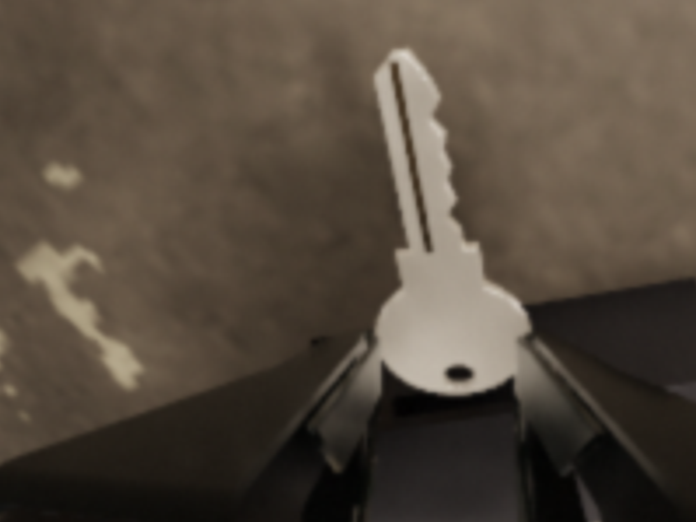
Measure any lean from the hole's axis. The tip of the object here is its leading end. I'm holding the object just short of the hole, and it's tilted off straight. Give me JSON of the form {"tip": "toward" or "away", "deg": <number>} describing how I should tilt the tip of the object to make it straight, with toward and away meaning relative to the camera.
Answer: {"tip": "toward", "deg": 3}
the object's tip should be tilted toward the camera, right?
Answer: yes
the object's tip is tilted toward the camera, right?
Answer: no
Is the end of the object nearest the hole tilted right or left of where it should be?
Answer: left
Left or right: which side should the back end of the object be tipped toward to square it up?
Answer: Left
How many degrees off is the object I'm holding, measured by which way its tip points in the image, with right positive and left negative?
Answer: -2°
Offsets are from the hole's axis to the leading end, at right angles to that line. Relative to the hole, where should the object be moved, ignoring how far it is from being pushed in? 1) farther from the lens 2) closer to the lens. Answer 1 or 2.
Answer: 1
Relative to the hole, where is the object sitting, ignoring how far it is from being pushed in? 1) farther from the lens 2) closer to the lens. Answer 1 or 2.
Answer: 2
